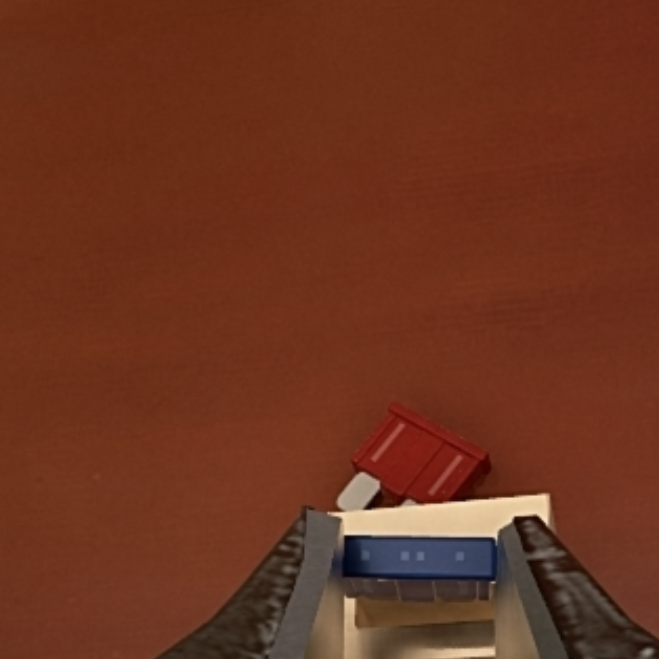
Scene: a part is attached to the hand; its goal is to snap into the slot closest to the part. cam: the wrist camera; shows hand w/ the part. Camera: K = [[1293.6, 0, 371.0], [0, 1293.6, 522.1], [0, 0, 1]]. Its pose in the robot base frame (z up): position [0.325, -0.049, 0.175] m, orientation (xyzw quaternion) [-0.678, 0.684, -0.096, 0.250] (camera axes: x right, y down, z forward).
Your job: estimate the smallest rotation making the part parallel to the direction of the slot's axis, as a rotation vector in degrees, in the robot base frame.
[-8, 10, 0]
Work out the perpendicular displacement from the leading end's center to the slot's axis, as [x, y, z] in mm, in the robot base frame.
[0.0, -0.4, 0.0]
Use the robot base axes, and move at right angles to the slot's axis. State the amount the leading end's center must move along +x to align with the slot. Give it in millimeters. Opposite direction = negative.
0.0
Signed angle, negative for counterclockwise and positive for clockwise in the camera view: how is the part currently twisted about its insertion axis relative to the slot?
2.8°
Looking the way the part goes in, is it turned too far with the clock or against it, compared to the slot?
With it
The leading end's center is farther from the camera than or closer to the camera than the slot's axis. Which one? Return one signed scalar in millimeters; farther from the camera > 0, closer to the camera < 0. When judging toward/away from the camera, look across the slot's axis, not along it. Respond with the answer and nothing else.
0.1
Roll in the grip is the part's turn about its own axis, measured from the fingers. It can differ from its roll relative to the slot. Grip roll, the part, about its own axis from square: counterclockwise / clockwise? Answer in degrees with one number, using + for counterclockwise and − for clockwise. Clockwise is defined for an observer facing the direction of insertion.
-1.2
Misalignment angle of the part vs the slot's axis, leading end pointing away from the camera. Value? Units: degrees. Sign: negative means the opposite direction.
12.5
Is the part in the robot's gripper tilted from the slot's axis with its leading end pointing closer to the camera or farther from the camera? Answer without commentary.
Farther
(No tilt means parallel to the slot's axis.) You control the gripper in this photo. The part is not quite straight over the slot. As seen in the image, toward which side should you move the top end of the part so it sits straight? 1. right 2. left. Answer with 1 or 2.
2
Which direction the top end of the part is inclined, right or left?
It is inclined to the right.
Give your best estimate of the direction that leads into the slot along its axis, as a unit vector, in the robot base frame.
[0.00, 0.00, -1.00]
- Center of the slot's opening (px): [426, 606]
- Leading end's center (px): [420, 598]
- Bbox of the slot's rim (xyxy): [354, 582, 499, 629]
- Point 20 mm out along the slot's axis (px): [397, 536]
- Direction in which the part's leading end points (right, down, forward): [0.08, 0.31, 0.95]
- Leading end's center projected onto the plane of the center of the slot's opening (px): [423, 606]
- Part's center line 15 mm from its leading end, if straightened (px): [398, 546]
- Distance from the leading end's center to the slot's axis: 0.4 mm
